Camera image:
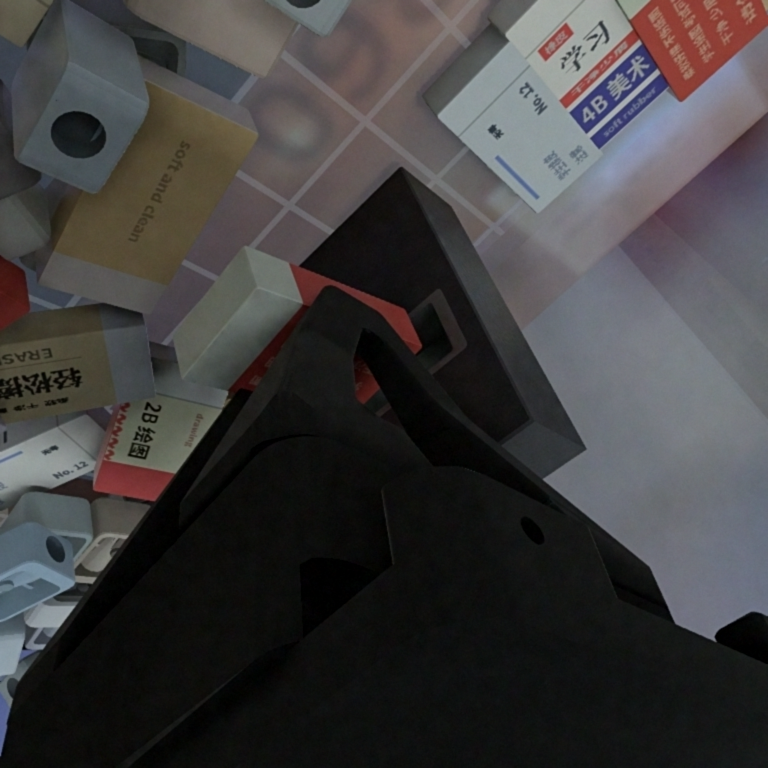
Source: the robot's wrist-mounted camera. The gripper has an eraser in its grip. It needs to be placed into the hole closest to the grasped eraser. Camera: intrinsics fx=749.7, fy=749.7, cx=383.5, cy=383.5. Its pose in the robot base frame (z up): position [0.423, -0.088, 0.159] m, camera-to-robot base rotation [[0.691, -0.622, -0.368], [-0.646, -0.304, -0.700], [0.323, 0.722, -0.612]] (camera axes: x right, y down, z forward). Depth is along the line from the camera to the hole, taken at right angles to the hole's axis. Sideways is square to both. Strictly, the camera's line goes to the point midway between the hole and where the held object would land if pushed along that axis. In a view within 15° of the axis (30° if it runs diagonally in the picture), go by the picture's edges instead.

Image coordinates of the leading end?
[376, 365]

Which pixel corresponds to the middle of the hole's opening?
[394, 364]

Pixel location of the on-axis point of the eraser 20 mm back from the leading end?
[309, 344]

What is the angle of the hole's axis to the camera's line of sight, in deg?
46

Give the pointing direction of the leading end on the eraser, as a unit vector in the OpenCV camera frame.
[0.71, 0.21, 0.68]

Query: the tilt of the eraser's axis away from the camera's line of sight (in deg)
48

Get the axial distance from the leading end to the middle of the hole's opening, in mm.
4

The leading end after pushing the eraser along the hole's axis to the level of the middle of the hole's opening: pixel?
[386, 370]

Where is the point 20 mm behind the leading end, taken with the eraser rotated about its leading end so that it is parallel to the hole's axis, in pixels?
[314, 334]

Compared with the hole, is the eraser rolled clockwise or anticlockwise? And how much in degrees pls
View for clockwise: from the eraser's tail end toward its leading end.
0°

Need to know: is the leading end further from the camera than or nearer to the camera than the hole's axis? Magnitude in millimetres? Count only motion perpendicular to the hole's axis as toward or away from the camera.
1 mm further

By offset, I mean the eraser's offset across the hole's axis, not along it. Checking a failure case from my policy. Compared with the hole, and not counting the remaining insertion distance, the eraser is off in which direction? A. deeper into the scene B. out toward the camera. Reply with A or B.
A

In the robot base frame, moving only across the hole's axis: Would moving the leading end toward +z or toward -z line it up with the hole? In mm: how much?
0 mm

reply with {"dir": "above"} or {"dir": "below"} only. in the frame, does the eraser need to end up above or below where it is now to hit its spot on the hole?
{"dir": "above"}

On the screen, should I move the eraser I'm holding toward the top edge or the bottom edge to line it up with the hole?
top

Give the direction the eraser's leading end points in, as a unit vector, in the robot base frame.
[0.11, -0.99, -0.04]

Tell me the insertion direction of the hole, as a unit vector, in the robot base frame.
[0.00, -1.00, 0.00]

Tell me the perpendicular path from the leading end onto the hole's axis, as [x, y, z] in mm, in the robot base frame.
[2.4, 0.0, 0.3]

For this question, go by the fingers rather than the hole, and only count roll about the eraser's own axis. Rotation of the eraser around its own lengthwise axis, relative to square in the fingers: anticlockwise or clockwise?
Clockwise
